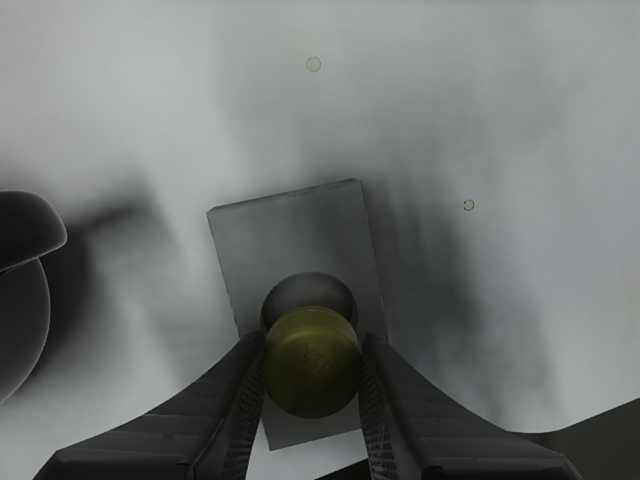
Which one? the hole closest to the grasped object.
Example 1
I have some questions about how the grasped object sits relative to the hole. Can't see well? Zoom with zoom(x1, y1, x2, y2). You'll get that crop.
zoom(220, 260, 420, 460)
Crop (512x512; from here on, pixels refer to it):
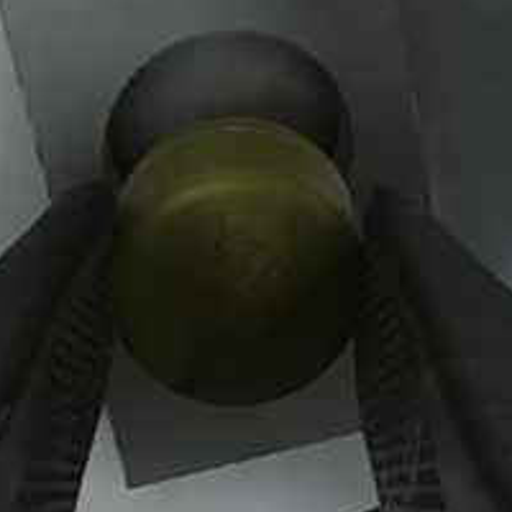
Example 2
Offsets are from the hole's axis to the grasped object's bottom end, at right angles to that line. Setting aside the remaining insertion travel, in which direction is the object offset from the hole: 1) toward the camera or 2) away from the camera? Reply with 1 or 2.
2
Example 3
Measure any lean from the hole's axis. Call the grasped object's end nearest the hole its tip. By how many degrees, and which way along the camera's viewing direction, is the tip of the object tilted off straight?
2° away from the camera
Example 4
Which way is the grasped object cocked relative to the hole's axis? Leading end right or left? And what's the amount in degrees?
3 degrees right
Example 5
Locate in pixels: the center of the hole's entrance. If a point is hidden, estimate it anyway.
[230, 150]
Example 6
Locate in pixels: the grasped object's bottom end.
[234, 228]
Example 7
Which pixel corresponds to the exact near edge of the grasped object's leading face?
[214, 117]
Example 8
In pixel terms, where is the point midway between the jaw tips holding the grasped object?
[236, 249]
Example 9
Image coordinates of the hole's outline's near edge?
[208, 31]
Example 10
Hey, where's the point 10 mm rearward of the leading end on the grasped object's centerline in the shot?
[236, 266]
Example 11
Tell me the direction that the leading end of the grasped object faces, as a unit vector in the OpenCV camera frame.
[-0.04, -0.18, 0.98]
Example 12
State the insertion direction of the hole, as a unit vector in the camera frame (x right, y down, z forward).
[-0.10, -0.20, 0.97]
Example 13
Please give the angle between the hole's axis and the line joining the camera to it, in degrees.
24
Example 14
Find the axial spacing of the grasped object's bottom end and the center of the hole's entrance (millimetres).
6.7
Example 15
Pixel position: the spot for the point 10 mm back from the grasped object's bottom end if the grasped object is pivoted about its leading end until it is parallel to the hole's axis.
[241, 268]
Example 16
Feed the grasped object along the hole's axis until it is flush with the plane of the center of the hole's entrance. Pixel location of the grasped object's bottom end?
[230, 205]
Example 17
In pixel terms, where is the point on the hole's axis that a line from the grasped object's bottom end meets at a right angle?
[234, 171]
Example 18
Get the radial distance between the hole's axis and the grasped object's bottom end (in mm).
8.1
